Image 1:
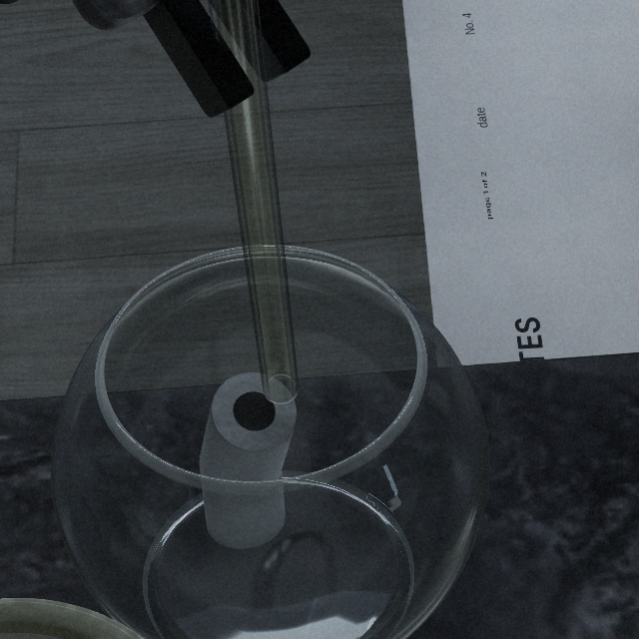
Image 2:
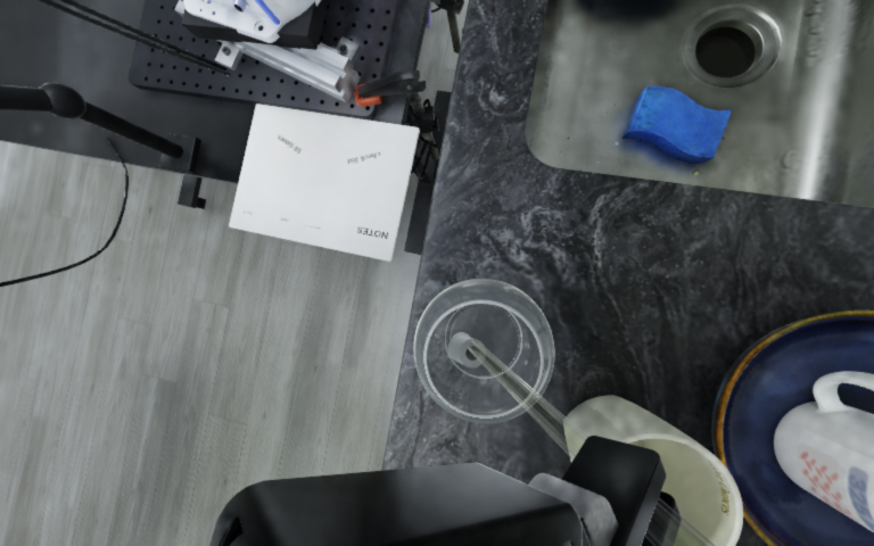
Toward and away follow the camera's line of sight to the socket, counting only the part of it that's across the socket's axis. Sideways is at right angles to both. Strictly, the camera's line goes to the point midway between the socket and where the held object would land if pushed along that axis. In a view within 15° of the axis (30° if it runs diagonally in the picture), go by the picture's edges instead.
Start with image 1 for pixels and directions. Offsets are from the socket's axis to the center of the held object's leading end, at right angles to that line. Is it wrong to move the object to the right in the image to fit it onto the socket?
Yes
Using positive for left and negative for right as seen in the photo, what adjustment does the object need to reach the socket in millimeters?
+5.5 mm
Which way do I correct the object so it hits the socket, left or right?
left
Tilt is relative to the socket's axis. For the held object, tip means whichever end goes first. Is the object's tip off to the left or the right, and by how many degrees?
The right, 9°
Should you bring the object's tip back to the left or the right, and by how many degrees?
The left, 9°
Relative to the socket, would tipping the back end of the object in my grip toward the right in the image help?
Yes
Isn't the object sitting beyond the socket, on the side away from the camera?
Yes
